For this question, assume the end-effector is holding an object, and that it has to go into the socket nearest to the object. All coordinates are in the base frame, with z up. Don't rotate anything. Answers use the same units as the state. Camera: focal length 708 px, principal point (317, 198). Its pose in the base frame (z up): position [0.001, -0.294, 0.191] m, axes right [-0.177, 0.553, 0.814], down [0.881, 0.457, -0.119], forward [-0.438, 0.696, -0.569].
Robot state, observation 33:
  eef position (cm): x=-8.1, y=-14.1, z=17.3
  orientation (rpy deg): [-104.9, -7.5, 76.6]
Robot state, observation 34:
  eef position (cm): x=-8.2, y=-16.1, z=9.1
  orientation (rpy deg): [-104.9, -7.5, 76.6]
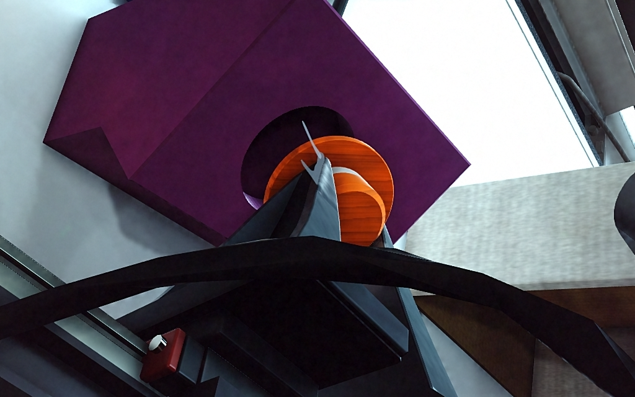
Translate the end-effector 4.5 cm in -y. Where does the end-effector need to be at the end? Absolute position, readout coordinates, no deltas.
x=-8.2, y=-20.6, z=9.1

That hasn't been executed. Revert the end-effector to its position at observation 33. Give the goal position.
x=-8.1, y=-14.1, z=17.3

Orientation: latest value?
[-104.9, -7.5, 76.6]

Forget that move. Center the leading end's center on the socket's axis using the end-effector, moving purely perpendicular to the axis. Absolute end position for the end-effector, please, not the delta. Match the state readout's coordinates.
x=-8.2, y=-16.0, z=9.1
